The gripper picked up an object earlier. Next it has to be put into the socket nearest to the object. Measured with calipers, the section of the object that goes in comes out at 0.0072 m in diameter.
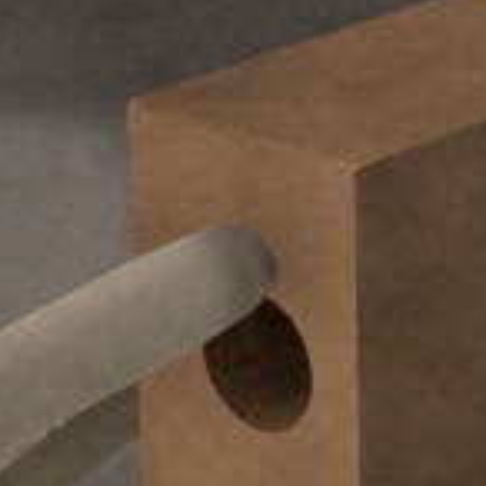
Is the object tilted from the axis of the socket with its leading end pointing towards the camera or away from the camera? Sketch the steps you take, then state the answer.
Leading end at (261, 251)
10 mm back along its center line: (154, 309)
If it were straight, that would be at (158, 291)
The difference has a component of 11.5 px away from the camera
At about 9.85 px/mm, that's 11.5 / 9.85 = 1.2 mm
Its rear end leans asin(1.2 / 10) = 7° that way, so its leading end points towards the camera
Final answer: towards
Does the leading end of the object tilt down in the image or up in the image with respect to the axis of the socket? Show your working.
Leading end at (261, 251)
10 mm back along its center line: (154, 309)
If it were straight, that would be at (158, 291)
The difference has a component of 15.4 px down in the image
At about 15.03 px/mm, that's 15.4 / 15.03 = 1.0 mm
Its rear end leans asin(1.0 / 10) = 6° that way, so its leading end points up in the image
Final answer: up
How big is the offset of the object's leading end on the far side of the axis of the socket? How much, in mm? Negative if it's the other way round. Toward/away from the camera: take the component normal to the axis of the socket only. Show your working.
Leading end at (261, 251), socket at (256, 361)
Gap along the axis ≈ 0.7 mm
Pushed straight in, it lands at (269, 248)
Its miss has a component of 53.9 px towards the camera
Scale that way ≈ 9.75 px/mm
Offset = 53.9 / 9.75 = 5.5 mm
Final answer: -5.5
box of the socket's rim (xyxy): [202, 289, 311, 432]
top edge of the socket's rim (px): (228, 290)
